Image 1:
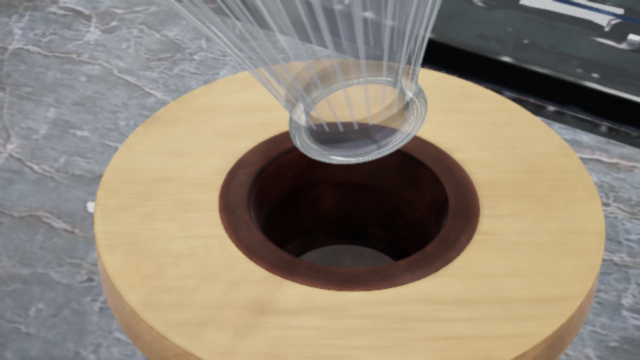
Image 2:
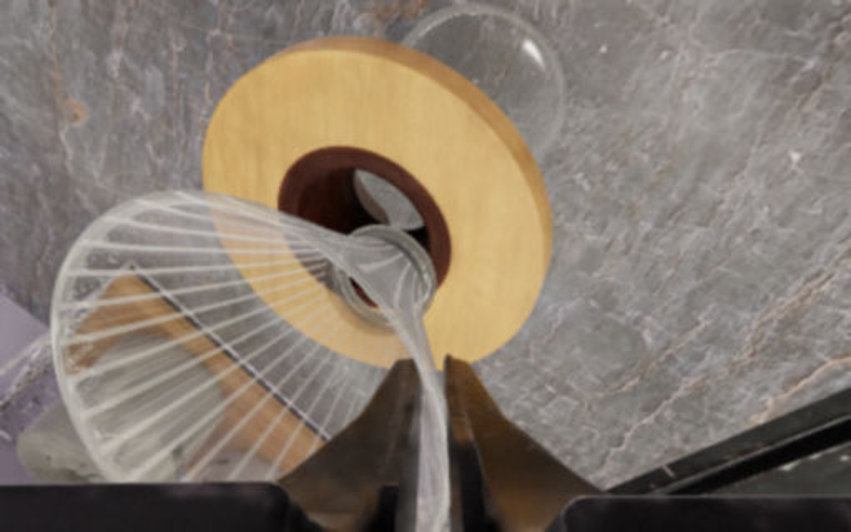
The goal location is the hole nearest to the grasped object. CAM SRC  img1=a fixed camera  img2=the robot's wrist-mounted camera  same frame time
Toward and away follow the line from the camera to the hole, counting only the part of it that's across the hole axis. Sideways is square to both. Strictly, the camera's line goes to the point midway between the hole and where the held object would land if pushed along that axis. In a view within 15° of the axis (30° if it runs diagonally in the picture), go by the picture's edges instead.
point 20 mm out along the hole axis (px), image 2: [333, 268]
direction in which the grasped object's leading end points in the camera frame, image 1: [0.21, 0.73, 0.65]

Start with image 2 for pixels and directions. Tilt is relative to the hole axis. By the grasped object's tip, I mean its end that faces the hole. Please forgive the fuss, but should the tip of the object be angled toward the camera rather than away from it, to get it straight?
Yes
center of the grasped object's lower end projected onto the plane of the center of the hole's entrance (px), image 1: [356, 161]
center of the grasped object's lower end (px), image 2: [385, 275]
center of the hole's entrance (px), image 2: [361, 233]

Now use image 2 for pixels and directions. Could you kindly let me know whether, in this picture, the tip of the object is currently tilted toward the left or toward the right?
The tip is tilted toward the right.

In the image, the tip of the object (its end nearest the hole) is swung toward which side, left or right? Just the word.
right
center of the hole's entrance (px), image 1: [349, 199]
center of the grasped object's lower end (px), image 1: [358, 119]
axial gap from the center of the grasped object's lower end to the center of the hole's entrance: 12.9 mm
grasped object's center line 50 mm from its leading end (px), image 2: [303, 351]
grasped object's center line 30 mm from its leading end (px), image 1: [332, 17]
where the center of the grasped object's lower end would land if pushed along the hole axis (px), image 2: [401, 252]

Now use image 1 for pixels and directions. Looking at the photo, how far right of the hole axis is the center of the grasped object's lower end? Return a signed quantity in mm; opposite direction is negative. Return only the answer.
+1.5
